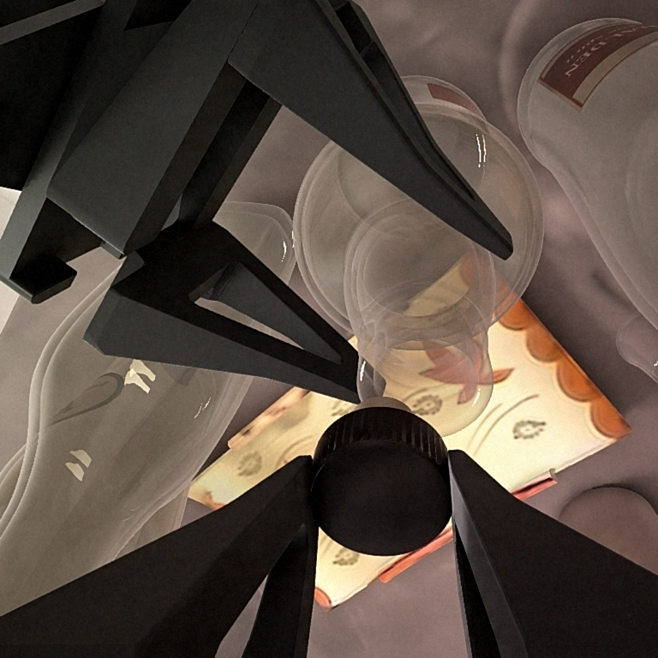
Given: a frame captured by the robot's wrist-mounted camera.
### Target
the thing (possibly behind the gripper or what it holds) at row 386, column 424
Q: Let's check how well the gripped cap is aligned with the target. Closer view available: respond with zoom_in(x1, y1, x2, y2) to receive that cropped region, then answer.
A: zoom_in(220, 300, 490, 570)
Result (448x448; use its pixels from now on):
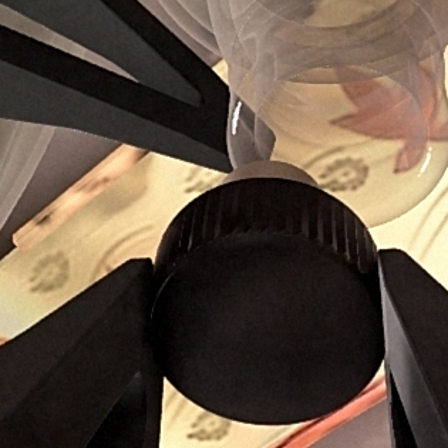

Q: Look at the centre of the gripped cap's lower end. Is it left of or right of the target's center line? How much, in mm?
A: 9.4 mm left

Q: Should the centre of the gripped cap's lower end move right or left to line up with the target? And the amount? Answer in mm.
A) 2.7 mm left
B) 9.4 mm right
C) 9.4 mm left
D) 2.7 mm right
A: B

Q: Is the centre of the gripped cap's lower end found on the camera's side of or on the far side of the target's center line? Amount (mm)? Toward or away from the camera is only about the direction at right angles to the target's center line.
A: 9.3 mm to the far side

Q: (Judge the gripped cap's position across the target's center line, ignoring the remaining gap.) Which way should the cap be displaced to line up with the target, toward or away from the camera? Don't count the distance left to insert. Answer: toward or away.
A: toward

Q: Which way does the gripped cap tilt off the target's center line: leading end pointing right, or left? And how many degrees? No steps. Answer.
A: 1° left

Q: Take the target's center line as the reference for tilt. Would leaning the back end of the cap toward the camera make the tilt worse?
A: Yes

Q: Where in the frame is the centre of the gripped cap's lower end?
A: (269, 204)

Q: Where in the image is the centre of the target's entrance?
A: (339, 143)

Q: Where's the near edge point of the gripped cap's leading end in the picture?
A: (268, 156)

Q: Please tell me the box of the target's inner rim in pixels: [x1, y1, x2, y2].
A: [252, 67, 426, 213]

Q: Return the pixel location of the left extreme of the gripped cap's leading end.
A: (213, 204)

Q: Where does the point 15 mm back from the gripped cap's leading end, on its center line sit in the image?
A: (267, 271)

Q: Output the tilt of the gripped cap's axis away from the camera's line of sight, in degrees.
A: 33

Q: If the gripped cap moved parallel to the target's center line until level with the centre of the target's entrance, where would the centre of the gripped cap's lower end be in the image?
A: (269, 200)
